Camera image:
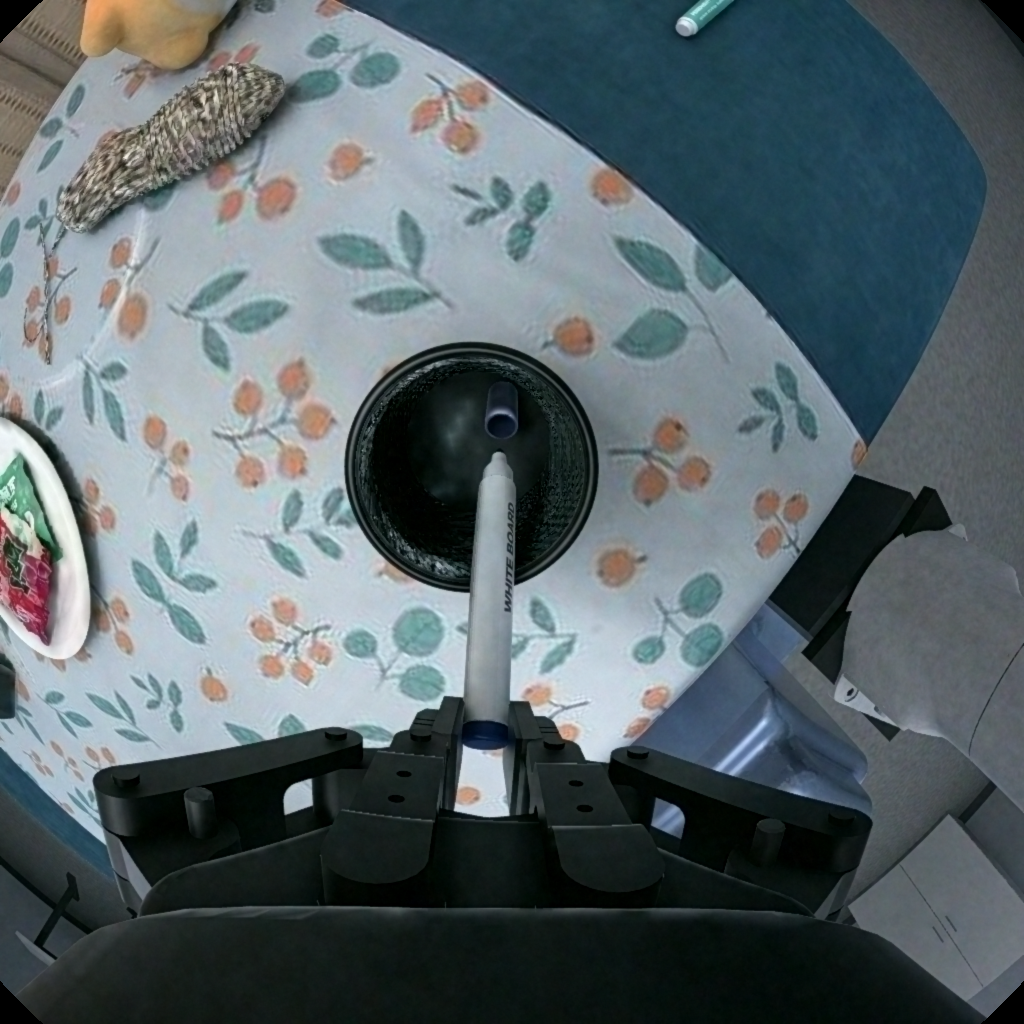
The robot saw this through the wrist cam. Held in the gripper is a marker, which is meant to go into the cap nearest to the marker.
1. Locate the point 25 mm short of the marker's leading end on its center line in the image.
(497, 486)

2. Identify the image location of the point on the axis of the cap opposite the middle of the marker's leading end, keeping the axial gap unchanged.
(500, 446)

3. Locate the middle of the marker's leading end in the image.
(499, 449)

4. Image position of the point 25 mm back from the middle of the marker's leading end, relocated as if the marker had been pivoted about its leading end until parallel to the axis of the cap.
(497, 486)

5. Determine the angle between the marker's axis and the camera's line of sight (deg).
39

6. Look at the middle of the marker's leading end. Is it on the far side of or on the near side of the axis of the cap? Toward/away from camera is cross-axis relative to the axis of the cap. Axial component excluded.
far side

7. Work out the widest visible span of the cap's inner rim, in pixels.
28

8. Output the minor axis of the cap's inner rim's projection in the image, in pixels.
22

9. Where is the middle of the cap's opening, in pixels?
(501, 426)

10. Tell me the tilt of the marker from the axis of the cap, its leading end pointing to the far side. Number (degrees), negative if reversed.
0

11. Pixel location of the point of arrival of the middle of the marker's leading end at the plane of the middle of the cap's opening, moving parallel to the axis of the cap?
(500, 429)

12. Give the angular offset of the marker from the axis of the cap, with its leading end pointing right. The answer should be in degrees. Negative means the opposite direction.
0

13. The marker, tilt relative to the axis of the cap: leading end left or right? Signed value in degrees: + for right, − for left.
0

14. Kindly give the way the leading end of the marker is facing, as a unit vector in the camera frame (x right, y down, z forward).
[0.02, -0.72, 0.69]
